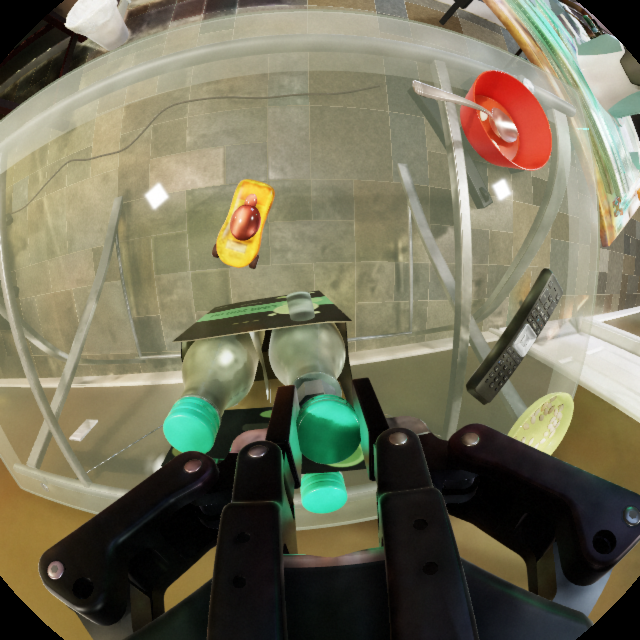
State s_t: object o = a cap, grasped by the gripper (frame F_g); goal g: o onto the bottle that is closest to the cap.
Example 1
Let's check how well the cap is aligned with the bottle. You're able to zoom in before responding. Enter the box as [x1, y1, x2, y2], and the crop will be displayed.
[280, 370, 380, 470]
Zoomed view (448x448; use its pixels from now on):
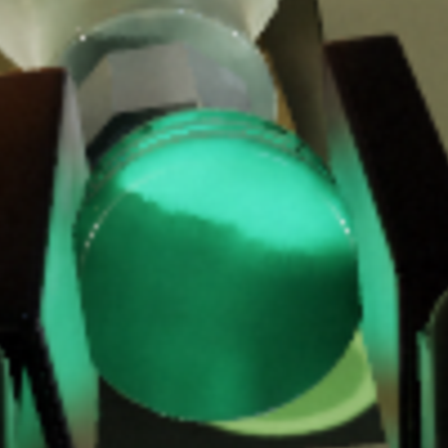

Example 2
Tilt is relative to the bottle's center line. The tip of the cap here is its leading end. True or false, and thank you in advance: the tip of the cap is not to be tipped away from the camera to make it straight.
True

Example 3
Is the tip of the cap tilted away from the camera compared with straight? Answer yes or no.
yes

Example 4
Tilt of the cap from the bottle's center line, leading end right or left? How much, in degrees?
right, 2 degrees

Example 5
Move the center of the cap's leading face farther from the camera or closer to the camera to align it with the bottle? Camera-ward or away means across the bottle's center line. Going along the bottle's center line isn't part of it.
closer

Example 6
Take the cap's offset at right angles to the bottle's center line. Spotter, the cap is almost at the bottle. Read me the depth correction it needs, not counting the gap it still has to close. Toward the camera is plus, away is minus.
+2.3 mm
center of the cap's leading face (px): (209, 238)
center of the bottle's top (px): (170, 188)
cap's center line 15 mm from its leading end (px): (216, 288)
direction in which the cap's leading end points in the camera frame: [-0.01, 0.09, 1.00]
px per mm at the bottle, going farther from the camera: 8.4
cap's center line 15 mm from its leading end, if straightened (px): (233, 342)
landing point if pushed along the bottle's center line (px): (201, 202)
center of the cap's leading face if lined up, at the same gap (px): (177, 224)
